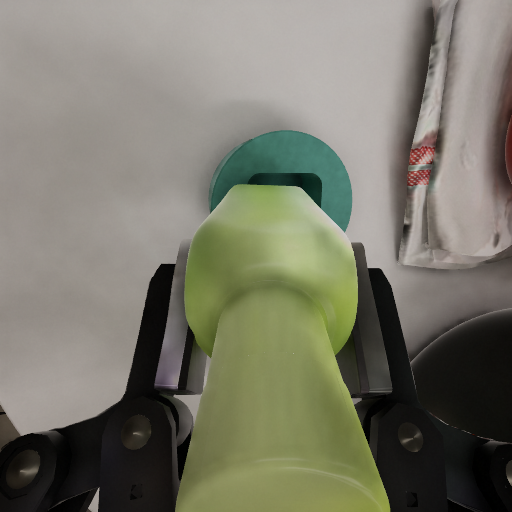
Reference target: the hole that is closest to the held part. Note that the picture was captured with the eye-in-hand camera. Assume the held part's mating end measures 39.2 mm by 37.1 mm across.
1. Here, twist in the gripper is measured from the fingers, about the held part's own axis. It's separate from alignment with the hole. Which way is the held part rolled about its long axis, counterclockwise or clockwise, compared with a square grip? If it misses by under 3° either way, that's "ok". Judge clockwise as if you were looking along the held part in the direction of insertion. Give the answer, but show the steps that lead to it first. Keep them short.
Across its leading end, its midline runs from (227, 221) to (305, 223)
Square in the fingers, that would run from (227, 221) to (305, 223)
So it's rolled about 0°
Answer: ok

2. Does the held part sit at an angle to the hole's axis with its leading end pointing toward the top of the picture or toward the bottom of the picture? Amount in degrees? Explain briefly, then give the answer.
Leading end at (266, 222)
50 mm back along its center line: (269, 261)
If it were straight, that would be at (300, 253)
The difference has a component of 7.3 px toward the bottom of the picture
At about 2.85 px/mm, that's 7.3 / 2.85 = 2.6 mm
Its back end leans asin(2.6 / 50) = 3° that way, so its leading end points toward the top of the picture
Answer: Up, 3°

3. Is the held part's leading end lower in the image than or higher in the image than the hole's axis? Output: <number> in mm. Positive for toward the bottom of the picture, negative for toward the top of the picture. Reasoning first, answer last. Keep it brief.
Leading end at (266, 222), hole at (285, 210)
Gap along the axis ≈ 6.4 mm
Pushed straight in, it lands at (263, 219)
Its miss has a component of 8.8 px toward the bottom of the picture
Scale that way ≈ 1.9 px/mm
Offset = 8.8 / 1.9 = 4.6 mm
Answer: 4.6

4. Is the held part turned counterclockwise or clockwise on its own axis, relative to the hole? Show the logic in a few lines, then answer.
Across its leading end, its midline runs from (227, 221) to (305, 223)
Matched to the hole, that would run from (227, 222) to (305, 222)
So it's rolled about 2° clockwise
Answer: Clockwise

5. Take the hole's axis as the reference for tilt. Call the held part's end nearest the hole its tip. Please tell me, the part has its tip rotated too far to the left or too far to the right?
Too far to the right.

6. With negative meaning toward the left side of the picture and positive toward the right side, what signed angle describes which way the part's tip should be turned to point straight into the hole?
-12°
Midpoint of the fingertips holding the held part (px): (269, 249)
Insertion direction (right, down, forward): [-0.19, -0.32, 0.93]
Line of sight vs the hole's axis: 19°
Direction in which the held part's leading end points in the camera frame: [0.02, -0.37, 0.93]
